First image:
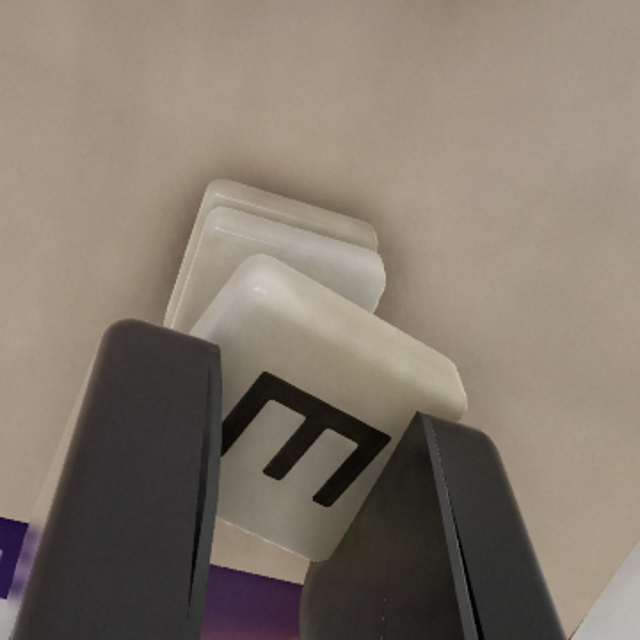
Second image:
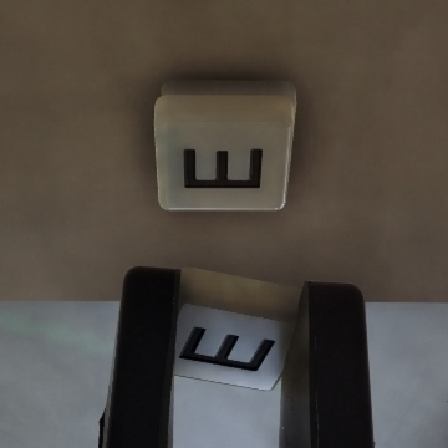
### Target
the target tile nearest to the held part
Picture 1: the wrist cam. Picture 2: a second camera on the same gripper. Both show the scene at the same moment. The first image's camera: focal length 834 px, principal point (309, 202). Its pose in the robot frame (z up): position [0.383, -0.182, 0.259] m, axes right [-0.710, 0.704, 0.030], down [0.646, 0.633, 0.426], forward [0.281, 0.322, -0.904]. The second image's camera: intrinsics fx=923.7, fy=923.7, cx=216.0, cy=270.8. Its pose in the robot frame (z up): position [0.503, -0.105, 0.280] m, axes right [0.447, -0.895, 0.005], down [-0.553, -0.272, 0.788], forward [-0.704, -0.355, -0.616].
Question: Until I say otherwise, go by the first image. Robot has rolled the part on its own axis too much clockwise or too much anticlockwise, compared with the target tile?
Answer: clockwise

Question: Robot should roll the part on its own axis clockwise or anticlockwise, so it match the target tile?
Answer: anticlockwise

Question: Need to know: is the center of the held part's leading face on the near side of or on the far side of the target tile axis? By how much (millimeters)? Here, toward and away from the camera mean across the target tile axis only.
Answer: 7.7 mm to the near side

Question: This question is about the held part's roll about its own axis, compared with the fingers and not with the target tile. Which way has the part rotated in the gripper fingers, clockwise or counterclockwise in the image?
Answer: Clockwise

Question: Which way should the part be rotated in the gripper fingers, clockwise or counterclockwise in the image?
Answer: Counterclockwise

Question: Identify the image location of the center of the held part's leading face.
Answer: (289, 396)

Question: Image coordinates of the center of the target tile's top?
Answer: (271, 328)

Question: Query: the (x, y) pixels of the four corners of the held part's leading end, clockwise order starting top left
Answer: (253, 243), (464, 365), (319, 523), (116, 427)

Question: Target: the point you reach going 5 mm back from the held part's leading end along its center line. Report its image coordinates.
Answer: (292, 441)

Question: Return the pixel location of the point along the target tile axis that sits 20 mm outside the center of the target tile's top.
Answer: (268, 467)

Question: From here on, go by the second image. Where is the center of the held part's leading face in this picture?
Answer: (230, 318)

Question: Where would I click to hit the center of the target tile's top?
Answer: (223, 169)

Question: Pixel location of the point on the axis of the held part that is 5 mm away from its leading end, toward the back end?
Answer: (229, 349)

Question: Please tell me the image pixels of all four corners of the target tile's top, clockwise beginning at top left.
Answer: (152, 118), (296, 118), (286, 214), (158, 213)

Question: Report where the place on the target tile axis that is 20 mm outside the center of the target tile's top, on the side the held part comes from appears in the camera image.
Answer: (224, 279)

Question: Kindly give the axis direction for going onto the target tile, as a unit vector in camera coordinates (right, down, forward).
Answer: [0.00, -0.79, 0.62]

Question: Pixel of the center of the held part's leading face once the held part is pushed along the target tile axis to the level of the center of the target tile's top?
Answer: (228, 205)

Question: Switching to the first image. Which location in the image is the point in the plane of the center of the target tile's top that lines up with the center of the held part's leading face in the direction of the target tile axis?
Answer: (287, 264)

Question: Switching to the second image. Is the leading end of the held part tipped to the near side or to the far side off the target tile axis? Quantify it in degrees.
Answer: 0°

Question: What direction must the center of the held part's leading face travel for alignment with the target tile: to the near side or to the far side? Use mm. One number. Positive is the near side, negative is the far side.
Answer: 7.8

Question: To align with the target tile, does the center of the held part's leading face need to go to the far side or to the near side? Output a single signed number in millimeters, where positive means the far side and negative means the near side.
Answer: -7.8
